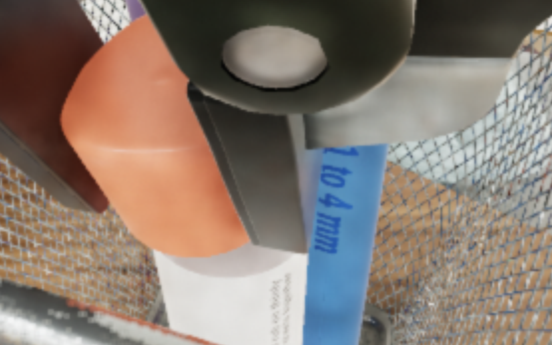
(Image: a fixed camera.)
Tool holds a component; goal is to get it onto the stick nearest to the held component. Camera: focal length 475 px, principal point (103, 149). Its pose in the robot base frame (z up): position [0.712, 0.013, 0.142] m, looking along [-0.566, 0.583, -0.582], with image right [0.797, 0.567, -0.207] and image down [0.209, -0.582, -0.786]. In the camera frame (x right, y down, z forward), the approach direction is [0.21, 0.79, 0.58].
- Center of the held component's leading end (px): (196, 178)
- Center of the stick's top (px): (225, 214)
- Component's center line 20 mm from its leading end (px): (168, 98)
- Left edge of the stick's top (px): (147, 219)
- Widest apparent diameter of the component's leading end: 174 px
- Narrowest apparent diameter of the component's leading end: 144 px
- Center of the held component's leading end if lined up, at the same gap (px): (222, 181)
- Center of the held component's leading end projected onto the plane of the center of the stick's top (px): (200, 210)
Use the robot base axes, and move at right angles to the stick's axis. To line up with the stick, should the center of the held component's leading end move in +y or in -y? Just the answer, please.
+y
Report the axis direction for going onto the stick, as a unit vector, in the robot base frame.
[0.00, 0.00, -1.00]
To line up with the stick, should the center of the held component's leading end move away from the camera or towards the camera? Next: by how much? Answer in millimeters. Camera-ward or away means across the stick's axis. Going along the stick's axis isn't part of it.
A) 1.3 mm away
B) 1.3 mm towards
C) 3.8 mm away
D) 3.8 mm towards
B
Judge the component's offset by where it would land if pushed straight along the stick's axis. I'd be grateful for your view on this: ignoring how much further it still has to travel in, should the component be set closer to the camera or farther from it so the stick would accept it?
closer
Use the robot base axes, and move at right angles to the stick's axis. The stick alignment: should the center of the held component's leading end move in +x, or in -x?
+x
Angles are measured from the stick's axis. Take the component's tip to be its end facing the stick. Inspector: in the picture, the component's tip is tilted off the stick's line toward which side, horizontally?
Right
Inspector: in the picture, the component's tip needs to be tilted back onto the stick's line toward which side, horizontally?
Left
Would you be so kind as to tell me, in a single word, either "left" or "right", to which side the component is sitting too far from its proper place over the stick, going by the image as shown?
left
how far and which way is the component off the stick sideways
4.0 mm left
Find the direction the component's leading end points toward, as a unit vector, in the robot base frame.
[-0.04, 0.29, -0.96]
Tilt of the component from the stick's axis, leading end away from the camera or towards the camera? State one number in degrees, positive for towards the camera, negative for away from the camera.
-16
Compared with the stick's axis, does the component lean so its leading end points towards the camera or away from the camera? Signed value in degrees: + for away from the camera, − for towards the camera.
16
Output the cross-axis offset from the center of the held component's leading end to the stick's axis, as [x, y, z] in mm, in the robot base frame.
[4.1, 0.9, 0.0]
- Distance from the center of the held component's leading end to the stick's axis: 4.2 mm
